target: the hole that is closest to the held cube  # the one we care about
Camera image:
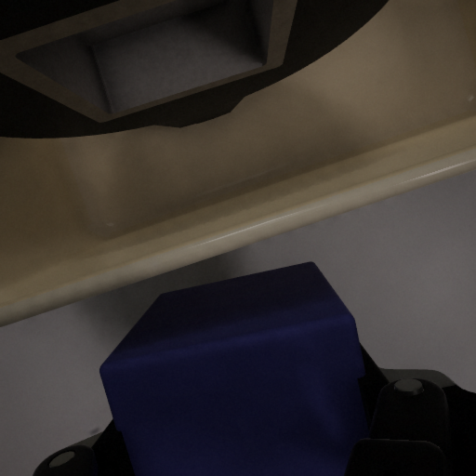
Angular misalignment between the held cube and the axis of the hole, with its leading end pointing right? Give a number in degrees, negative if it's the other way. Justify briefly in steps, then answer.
Leading end at (230, 300)
50 mm back along its center line: (266, 450)
If it were straight, that would be at (276, 453)
The difference has a component of 9.2 px left
At about 3.22 px/mm, that's 9.2 / 3.22 = 2.9 mm
Its rear end leans asin(2.9 / 50) = 3° that way, so its leading end points right
So: 3
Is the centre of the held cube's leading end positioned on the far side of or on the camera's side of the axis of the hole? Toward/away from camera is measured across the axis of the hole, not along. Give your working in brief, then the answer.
Leading end at (230, 300), hole at (170, 61)
Gap along the axis ≈ 72.2 mm
Pushed straight in, it lands at (157, 60)
Its miss has a component of 4.6 px towards the camera
Scale that way ≈ 1.4 px/mm
Offset = 4.6 / 1.4 = 3.3 mm
So: camera's side
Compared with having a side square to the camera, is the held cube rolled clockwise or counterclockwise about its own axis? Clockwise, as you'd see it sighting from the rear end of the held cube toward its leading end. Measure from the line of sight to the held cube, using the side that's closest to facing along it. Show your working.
Across its leading end, its midline runs from (134, 321) to (329, 280)
Square to the camera, that would run from (131, 325) to (326, 276)
So it's rolled about 8° counterclockwise
So: counterclockwise
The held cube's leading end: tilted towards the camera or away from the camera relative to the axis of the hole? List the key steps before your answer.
If it were straight, the held cube would be seen about 103° from end-on
It's seen about 106° from end-on
Its rear end leans 106 - 103 = 3° away from the camera, so its leading end points towards the camera
So: towards
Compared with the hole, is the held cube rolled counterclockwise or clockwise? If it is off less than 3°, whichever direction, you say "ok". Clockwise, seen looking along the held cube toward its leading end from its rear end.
ok
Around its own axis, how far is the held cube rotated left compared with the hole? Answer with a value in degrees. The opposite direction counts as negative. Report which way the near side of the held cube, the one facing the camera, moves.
1
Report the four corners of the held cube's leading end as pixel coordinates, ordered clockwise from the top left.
(158, 293), (314, 259), (355, 314), (94, 367)
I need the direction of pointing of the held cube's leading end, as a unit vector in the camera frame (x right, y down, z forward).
[-0.22, -0.97, -0.13]
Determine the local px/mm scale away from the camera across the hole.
1.4
